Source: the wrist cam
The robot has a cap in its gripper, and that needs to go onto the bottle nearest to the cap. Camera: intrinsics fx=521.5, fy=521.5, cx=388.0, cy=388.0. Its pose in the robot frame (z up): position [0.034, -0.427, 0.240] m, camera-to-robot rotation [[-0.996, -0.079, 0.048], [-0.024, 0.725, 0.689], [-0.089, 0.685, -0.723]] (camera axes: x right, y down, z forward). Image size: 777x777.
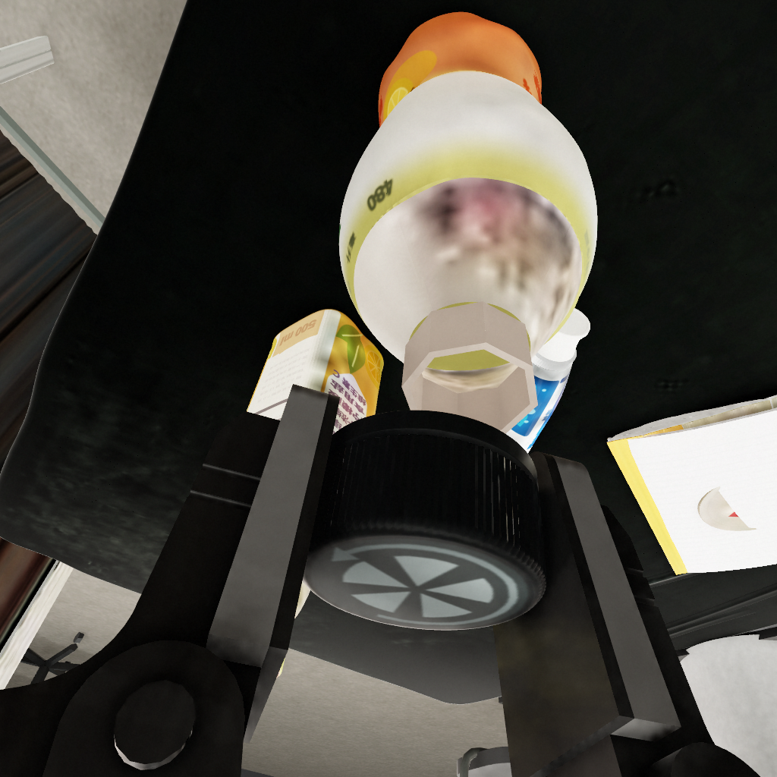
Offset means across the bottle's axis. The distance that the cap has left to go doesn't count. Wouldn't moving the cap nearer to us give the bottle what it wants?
No
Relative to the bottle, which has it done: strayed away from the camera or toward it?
toward
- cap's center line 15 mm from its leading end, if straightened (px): (420, 577)
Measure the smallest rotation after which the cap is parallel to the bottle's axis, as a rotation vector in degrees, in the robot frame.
[4, -1, 0]
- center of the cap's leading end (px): (424, 479)
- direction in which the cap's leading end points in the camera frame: [0.11, -0.73, 0.67]
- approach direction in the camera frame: [0.09, -0.68, 0.72]
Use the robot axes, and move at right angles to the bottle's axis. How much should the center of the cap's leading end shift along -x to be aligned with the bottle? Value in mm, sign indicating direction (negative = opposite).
8
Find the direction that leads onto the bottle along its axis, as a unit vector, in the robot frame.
[0.00, 0.00, -1.00]
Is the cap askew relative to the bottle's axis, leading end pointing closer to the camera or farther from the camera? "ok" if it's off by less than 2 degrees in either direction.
closer
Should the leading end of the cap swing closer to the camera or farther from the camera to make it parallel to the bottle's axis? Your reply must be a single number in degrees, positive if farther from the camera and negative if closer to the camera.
4
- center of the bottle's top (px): (470, 396)
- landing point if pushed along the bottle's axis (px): (430, 366)
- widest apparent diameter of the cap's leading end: 220 px
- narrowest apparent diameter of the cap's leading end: 122 px
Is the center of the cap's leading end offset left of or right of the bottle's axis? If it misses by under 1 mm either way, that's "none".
left
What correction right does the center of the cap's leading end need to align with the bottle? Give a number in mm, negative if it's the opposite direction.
7
